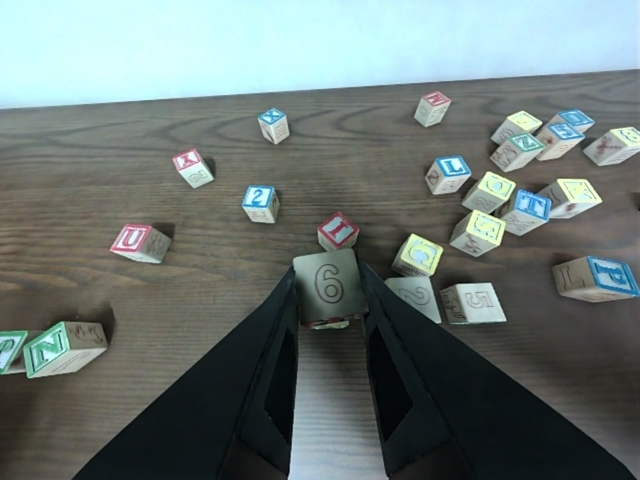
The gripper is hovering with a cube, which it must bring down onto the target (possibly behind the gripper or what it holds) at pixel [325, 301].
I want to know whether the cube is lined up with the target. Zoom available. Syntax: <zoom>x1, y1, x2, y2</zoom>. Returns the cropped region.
<zoom>280, 270, 380, 370</zoom>
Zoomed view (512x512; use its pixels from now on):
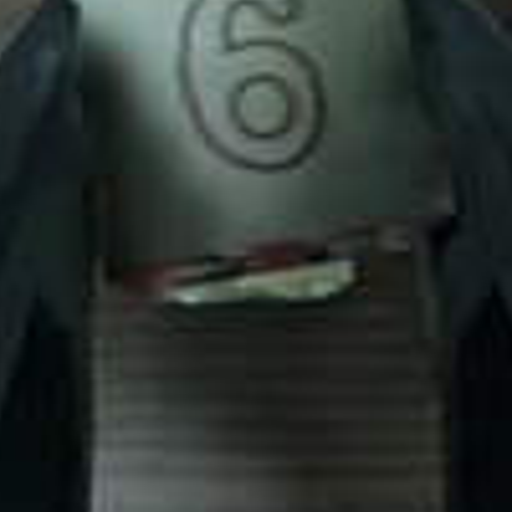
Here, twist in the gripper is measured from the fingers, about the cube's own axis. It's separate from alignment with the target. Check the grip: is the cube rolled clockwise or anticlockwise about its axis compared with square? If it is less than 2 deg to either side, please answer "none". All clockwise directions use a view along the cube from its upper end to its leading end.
Anticlockwise
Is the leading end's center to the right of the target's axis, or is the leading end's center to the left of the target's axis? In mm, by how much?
2 mm right
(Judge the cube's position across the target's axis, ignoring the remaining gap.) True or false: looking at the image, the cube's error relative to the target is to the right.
True
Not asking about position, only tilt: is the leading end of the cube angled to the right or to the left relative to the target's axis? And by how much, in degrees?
0 deg
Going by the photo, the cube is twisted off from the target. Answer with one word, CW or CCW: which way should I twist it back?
CW
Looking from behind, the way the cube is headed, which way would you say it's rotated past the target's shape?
Counterclockwise.
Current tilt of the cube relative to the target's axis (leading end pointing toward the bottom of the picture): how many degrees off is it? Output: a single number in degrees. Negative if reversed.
1
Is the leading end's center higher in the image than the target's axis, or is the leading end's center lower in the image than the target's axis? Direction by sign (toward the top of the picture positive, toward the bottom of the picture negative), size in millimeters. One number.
0
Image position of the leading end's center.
[248, 133]
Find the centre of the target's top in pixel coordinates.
[231, 159]
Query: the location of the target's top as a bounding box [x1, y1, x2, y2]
[118, 44, 349, 286]
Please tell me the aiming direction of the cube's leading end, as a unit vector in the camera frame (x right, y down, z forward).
[0.04, 0.46, 0.89]
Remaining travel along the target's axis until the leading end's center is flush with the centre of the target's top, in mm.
Can't tell exactly from nearly end-on: probably 10 to 25 mm. A side view would settle it.
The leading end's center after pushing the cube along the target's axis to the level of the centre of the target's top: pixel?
[248, 161]
